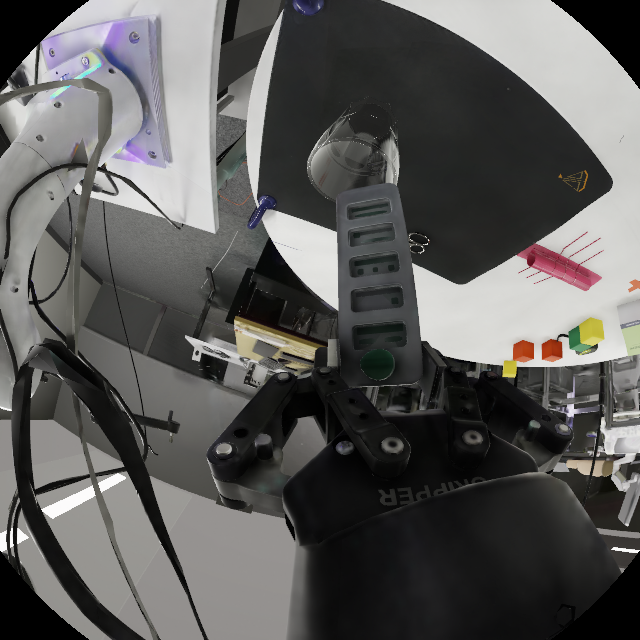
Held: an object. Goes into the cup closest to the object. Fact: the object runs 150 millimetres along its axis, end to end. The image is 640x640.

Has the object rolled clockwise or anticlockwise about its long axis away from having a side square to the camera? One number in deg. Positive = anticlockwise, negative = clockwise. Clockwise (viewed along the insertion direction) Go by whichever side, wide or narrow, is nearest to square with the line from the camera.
7.2
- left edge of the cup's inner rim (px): (309, 166)
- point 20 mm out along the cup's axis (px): (346, 191)
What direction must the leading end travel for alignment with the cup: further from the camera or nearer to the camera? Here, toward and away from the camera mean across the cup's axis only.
further
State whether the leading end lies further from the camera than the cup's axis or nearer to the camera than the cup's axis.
nearer
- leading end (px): (366, 187)
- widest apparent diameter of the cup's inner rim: 85 px
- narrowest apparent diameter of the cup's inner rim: 62 px
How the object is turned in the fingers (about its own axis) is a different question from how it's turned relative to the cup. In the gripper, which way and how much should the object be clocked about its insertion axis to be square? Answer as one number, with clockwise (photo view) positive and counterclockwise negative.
18.8°
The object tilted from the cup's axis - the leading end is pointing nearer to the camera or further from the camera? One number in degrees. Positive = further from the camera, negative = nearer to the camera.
-0.9
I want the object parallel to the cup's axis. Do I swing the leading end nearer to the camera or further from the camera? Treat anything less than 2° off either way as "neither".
neither
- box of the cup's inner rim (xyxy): [309, 141, 393, 206]
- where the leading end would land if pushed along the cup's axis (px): (368, 177)
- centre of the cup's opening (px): (350, 176)
